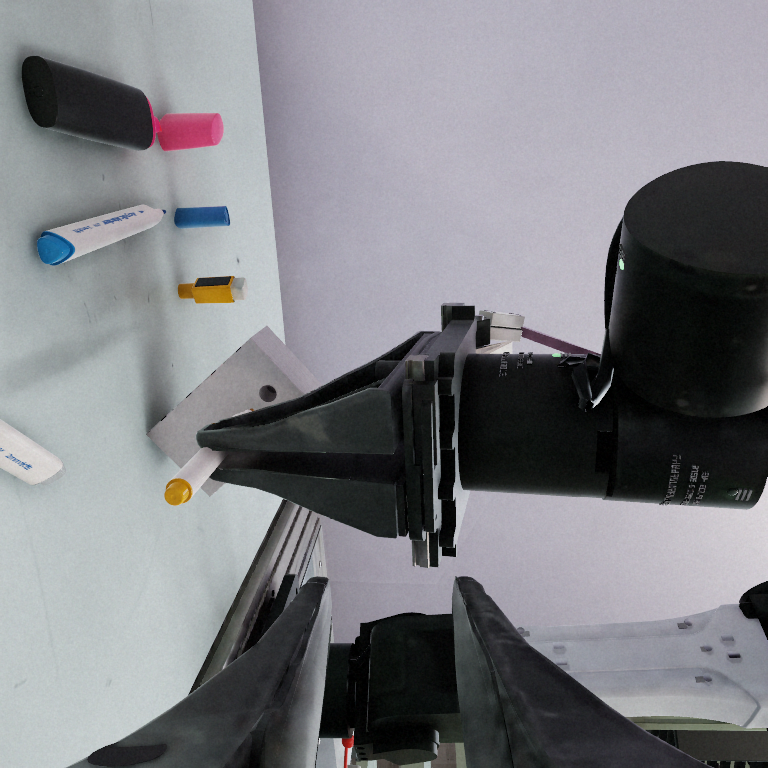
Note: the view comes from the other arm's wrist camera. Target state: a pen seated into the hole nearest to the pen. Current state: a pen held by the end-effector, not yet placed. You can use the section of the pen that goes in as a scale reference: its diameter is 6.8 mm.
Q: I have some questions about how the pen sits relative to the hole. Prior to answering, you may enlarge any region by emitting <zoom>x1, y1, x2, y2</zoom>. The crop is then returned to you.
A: <zoom>210, 360, 310, 460</zoom>
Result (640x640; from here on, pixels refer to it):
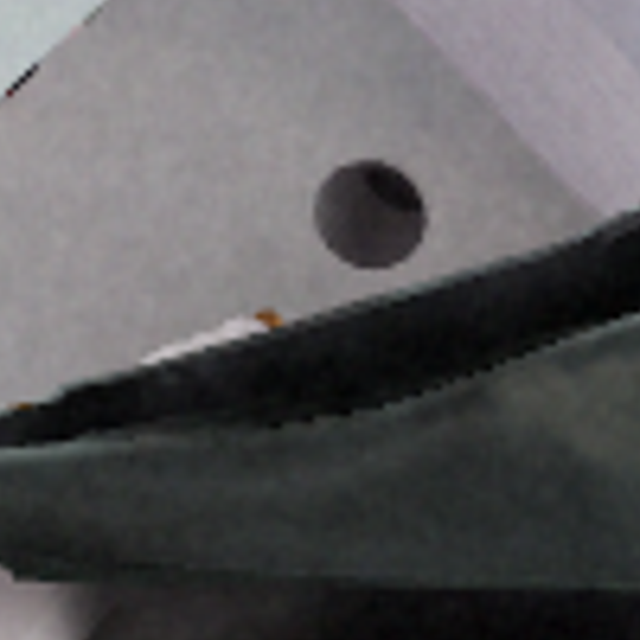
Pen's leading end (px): (269, 321)
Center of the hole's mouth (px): (370, 215)
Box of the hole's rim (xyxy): [313, 160, 426, 269]
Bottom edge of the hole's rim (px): (373, 269)
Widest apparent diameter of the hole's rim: 115 px
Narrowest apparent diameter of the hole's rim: 105 px
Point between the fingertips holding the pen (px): (40, 525)
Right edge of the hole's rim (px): (426, 216)
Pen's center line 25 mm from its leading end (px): (160, 441)
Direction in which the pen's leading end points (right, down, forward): [0.08, -0.28, 0.96]
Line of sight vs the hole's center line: 23 degrees
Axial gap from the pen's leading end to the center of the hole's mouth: 19.8 mm
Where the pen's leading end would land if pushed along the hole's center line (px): (338, 239)
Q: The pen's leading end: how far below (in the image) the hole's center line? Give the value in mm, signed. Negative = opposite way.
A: 2.1
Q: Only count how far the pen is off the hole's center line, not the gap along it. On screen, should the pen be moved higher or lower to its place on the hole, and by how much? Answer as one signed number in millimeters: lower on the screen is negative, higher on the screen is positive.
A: +2.1 mm
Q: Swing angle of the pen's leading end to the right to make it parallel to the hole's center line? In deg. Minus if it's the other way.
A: -1
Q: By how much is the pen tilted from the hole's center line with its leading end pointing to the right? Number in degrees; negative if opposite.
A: 1
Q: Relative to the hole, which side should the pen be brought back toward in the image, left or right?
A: Right
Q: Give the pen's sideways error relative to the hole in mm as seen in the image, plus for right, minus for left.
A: -2.6 mm
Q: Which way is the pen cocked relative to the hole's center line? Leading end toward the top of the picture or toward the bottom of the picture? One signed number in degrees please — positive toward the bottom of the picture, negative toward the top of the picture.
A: 0
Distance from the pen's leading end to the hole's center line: 3.3 mm
